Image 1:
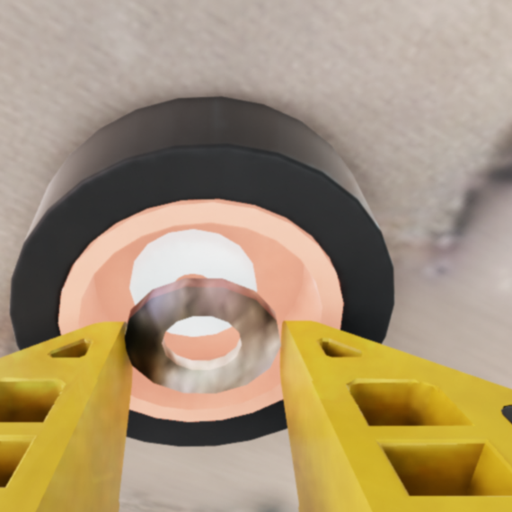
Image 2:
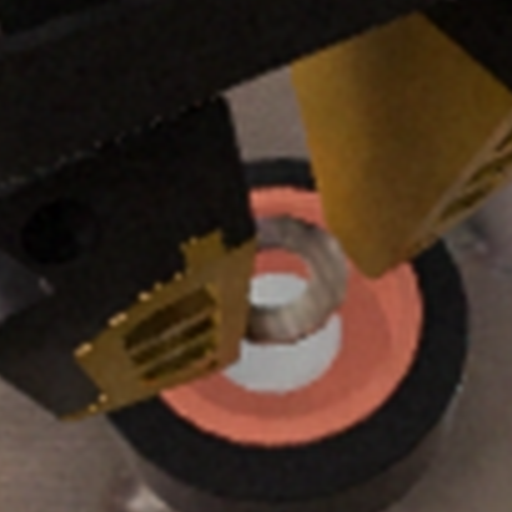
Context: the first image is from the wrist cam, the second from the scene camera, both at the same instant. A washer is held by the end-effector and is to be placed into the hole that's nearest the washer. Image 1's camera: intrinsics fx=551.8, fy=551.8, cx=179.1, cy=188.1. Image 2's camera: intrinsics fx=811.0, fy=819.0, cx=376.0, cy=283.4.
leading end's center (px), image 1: (201, 334)
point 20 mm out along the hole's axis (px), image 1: (199, 426)
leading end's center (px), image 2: (273, 280)
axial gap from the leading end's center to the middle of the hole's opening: 3.6 mm
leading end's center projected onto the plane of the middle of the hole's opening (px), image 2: (275, 293)
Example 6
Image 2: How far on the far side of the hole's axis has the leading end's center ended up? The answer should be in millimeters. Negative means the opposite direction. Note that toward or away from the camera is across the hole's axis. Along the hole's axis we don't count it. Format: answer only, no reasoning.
1.9
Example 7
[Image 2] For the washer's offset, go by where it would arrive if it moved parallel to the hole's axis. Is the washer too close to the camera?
No.
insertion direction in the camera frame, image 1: [0.02, -0.52, 0.85]
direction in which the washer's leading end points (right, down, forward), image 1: [0.03, -0.54, 0.84]
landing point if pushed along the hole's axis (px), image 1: (201, 319)
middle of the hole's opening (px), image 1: (197, 327)
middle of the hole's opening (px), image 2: (277, 302)
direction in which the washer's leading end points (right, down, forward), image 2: [-0.03, 0.57, 0.82]
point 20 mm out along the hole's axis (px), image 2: (268, 227)
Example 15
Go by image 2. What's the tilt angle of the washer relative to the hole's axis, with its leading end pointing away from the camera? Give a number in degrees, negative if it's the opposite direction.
1.5
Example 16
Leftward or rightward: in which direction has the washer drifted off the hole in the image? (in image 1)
Rightward
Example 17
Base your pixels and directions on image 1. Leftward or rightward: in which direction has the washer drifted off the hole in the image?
Rightward
